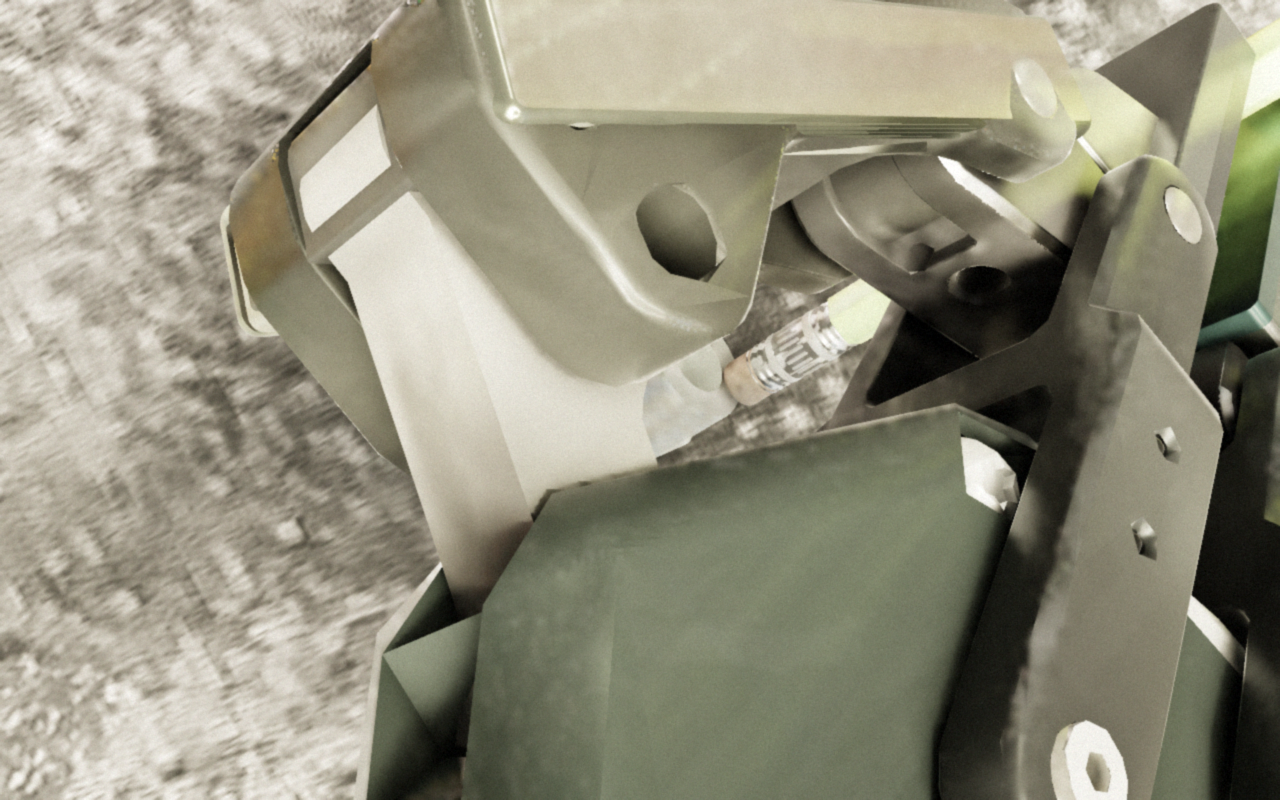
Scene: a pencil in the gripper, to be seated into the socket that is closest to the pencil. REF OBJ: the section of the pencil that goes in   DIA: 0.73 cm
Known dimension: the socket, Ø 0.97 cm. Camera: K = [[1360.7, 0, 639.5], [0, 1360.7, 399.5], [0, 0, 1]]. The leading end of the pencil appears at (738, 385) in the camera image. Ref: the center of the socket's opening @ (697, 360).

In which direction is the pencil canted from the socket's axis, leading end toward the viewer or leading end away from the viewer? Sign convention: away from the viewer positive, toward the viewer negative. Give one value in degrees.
-0.9
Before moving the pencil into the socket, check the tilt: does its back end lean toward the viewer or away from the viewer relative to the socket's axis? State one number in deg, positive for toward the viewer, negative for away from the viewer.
-0.9
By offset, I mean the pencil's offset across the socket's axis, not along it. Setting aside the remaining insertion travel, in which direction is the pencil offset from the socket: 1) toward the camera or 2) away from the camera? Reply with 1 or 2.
2
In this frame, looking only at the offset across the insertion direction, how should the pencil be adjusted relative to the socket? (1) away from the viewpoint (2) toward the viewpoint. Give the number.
2
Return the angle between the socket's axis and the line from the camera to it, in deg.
56.3°
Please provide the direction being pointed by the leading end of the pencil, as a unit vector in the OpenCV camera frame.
[-0.69, 0.43, 0.58]
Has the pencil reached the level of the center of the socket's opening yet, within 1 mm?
Yes
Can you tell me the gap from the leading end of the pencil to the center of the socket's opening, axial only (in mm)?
0.5 mm
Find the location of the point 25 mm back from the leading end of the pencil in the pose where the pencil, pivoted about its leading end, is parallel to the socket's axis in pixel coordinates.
(876, 301)
